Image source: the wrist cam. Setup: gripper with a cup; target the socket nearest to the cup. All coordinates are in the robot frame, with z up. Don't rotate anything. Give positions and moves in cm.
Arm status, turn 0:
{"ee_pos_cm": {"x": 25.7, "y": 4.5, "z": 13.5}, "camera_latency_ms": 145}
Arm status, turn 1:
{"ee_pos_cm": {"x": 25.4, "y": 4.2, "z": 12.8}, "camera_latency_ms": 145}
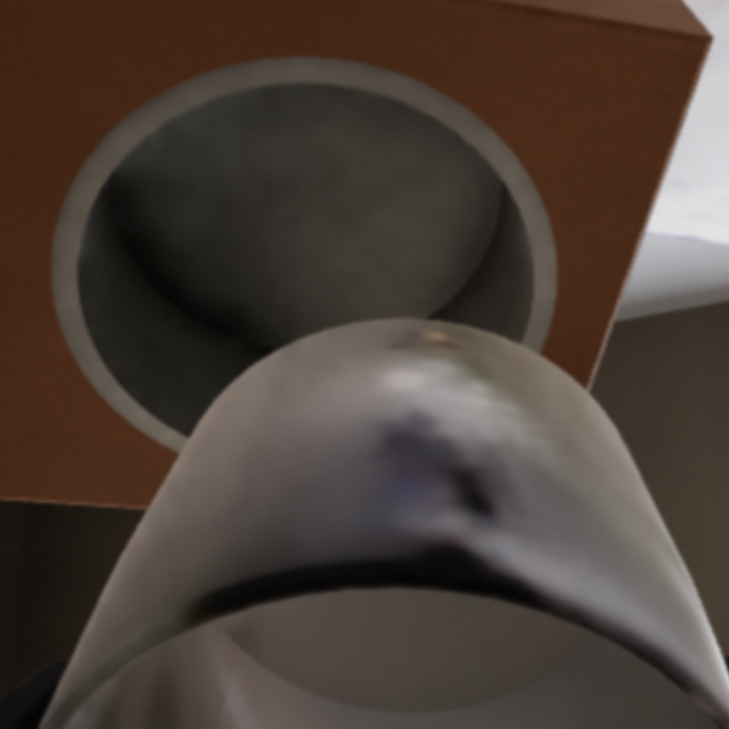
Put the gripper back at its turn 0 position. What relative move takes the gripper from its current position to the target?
{"x": 0.3, "y": 0.3, "z": 0.7}
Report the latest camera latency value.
145 ms
